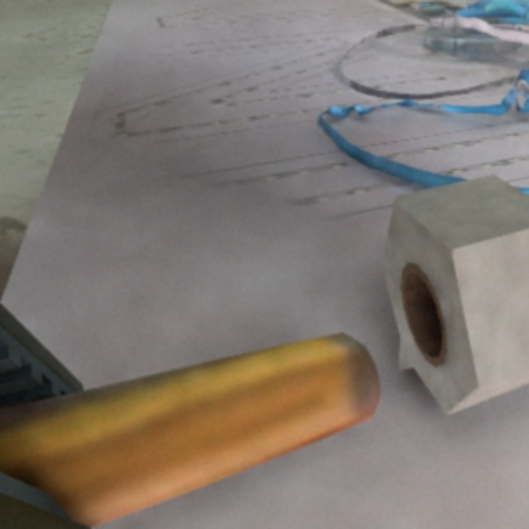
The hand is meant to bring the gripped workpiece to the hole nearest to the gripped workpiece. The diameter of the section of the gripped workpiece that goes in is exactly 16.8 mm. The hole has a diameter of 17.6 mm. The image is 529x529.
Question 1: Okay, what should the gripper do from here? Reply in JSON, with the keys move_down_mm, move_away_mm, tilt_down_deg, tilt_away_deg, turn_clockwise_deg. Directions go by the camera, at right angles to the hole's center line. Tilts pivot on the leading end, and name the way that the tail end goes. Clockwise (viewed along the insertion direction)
{"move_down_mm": -7.2, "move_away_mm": 7.1, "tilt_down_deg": 4, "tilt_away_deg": 6, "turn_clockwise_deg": 0}
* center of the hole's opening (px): (422, 316)
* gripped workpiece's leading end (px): (370, 374)
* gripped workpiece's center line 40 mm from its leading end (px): (103, 446)
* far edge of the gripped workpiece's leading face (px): (360, 375)
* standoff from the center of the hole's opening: 15.1 mm
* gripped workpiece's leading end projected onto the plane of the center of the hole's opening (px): (445, 348)
